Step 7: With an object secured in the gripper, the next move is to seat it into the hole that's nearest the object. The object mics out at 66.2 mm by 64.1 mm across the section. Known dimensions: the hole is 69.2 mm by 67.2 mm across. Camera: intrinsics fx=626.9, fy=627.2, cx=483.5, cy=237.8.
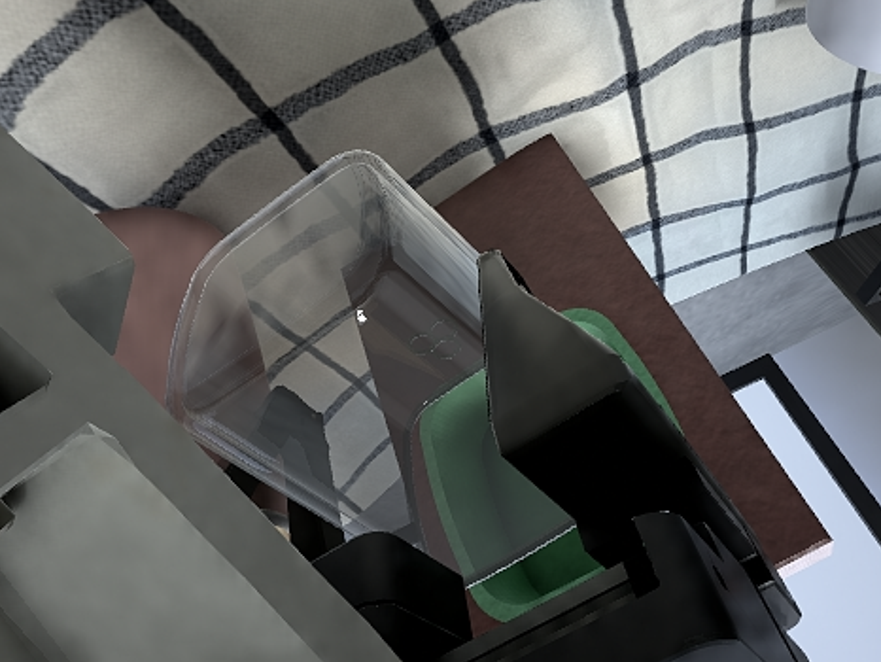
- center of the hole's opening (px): (544, 451)
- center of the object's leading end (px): (500, 447)
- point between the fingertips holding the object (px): (392, 336)
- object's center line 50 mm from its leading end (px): (393, 363)
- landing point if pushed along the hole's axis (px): (513, 453)
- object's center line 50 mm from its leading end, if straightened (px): (410, 406)
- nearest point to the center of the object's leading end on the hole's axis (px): (532, 445)
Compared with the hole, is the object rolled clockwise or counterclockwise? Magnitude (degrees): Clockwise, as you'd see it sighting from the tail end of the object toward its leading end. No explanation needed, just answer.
counterclockwise, 1°
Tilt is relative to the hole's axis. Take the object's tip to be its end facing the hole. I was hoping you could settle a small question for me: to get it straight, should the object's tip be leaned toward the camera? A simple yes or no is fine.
No
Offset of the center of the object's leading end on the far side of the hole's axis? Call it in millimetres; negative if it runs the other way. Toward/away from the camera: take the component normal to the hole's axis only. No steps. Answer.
9
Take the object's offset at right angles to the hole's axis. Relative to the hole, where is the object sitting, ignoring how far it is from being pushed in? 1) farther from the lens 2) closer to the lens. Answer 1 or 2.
1
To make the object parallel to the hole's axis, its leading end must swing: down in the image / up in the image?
up
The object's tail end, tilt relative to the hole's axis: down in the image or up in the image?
up
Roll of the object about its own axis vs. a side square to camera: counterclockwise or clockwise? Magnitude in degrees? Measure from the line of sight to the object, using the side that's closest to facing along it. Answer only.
clockwise, 29°
